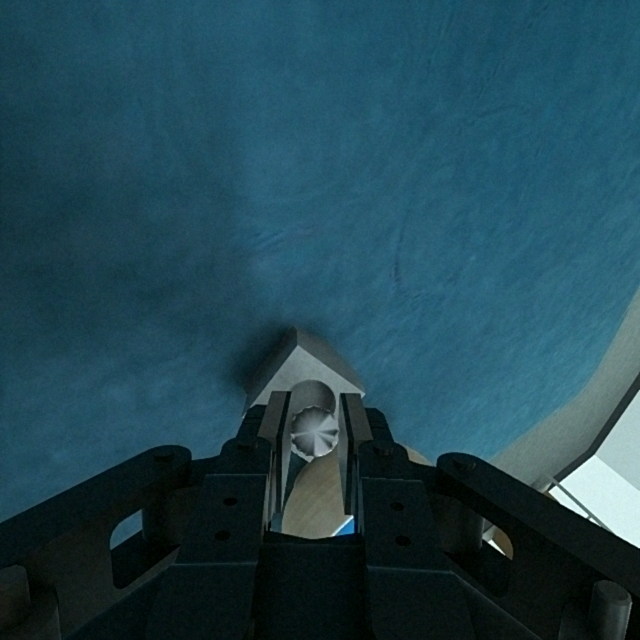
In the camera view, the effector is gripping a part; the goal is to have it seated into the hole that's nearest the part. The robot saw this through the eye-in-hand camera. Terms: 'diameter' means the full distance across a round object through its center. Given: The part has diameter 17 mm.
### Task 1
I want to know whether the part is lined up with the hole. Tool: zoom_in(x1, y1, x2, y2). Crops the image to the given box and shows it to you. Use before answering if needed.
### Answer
zoom_in(190, 320, 400, 530)
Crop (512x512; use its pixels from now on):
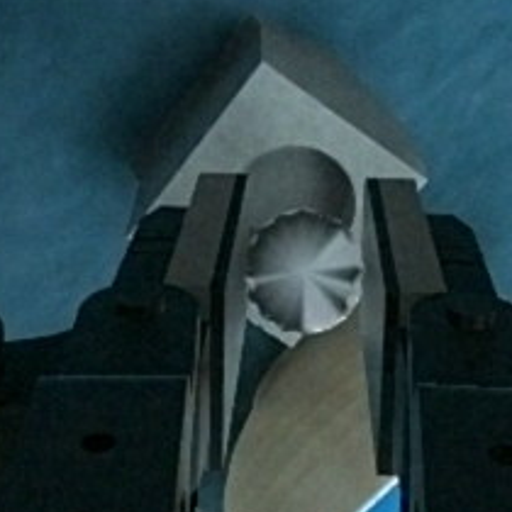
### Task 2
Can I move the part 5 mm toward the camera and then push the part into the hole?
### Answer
No. That move goes the wrong way. Tilt the part's back end 25° away from the camera, pivoting on its leading end. Move the part 5 mm away from the camera. Then guide it straight in.
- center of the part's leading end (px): [305, 270]
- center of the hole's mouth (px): [293, 205]
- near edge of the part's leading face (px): [299, 210]
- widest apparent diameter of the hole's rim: 126 px
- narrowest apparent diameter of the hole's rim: 118 px
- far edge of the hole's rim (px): [298, 264]
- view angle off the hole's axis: 22°
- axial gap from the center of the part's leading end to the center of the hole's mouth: 36 mm
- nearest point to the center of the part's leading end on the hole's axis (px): [301, 300]
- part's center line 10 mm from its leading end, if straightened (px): [308, 302]
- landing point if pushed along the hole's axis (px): [296, 180]
